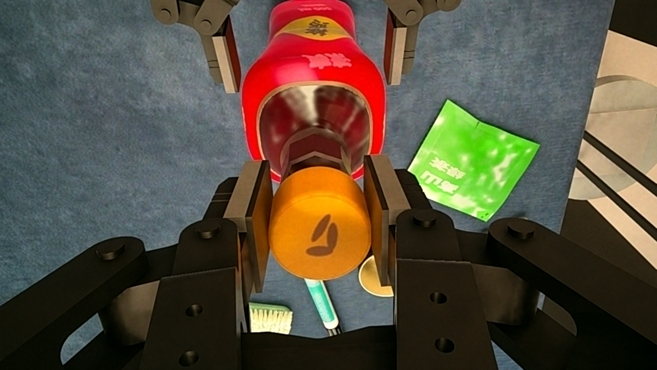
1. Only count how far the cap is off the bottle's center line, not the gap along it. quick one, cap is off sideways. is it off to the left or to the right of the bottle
to the right

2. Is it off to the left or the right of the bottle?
right

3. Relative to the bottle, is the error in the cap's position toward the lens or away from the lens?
Away from the lens

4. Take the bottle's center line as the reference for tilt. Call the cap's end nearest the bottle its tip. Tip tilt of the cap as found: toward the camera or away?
As found, the tip is tilted 6° away from the camera.
